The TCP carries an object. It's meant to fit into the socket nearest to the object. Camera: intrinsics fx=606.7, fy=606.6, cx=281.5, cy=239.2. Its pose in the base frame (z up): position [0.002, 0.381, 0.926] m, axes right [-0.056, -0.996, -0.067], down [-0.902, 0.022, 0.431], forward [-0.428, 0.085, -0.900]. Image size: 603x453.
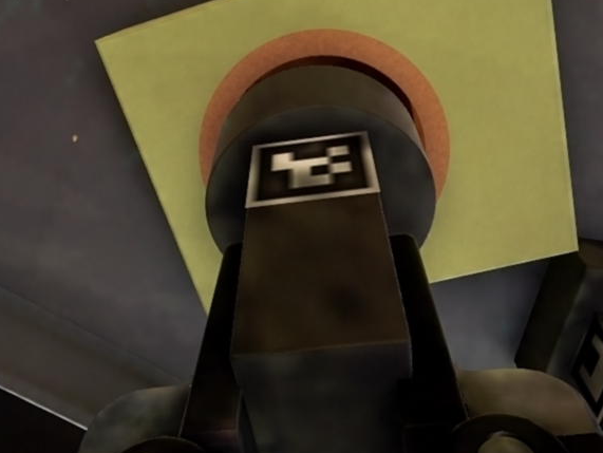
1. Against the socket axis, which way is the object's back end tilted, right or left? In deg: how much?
right, 3 degrees
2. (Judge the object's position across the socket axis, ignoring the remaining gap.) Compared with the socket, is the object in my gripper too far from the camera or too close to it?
It's too close to the camera.
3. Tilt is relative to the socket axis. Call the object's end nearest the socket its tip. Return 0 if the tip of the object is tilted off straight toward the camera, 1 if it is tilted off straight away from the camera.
0
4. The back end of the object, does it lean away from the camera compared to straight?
Yes
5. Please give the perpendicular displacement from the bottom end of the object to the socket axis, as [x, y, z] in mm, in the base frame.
[-1.7, -1.0, 0.0]
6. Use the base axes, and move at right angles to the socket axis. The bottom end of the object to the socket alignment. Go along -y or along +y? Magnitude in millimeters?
-y, 1 mm
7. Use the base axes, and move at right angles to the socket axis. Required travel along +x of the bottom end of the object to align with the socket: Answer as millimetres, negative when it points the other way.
-2
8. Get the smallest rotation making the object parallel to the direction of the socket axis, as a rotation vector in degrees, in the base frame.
[-2, 10, 0]
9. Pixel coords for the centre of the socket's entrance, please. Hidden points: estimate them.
(322, 160)
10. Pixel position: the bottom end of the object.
(317, 163)
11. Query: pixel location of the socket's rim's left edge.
(221, 157)
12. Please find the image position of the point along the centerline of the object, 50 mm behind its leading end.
(327, 336)
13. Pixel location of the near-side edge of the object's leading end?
(321, 64)
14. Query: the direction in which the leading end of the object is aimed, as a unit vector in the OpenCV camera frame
[0.02, -0.59, 0.81]
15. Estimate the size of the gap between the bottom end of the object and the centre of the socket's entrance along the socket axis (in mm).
7 mm
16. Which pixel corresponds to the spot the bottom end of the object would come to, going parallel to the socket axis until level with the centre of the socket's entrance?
(317, 153)
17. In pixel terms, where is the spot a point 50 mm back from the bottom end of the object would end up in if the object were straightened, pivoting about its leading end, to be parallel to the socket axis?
(311, 283)
